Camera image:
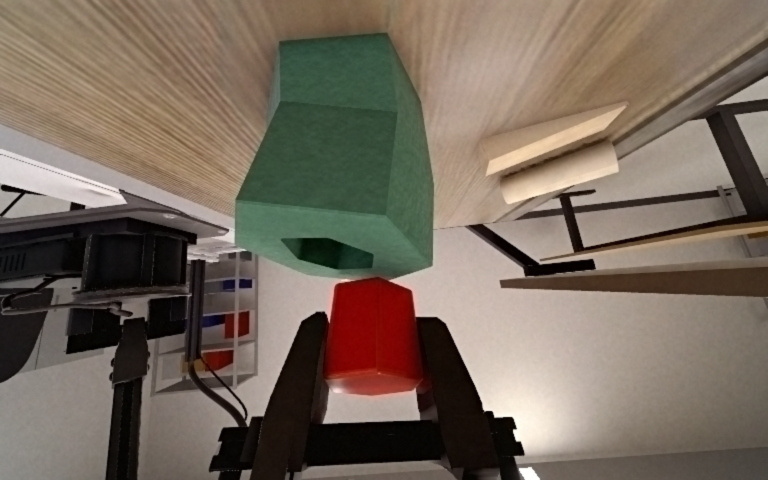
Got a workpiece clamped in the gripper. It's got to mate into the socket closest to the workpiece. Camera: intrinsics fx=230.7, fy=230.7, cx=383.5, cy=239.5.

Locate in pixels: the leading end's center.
(374, 297)

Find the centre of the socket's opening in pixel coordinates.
(332, 256)

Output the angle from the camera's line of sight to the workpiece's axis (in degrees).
60

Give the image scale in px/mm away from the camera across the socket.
0.7

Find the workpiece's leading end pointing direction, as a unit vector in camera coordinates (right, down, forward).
[-0.03, -0.73, 0.69]

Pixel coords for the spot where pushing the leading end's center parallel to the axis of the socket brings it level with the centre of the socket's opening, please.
(377, 273)

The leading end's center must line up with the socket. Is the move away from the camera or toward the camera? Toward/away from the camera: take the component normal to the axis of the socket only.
Toward

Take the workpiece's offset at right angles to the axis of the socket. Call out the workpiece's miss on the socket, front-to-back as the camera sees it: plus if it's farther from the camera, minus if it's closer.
+17.8 mm

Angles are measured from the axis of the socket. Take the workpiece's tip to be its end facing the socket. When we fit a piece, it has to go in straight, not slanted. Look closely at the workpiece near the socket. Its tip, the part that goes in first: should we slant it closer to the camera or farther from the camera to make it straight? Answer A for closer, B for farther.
A

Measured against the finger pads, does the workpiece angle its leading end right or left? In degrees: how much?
0°

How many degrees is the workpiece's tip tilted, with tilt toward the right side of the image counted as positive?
-4°

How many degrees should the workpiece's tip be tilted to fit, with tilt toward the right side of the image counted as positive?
4°
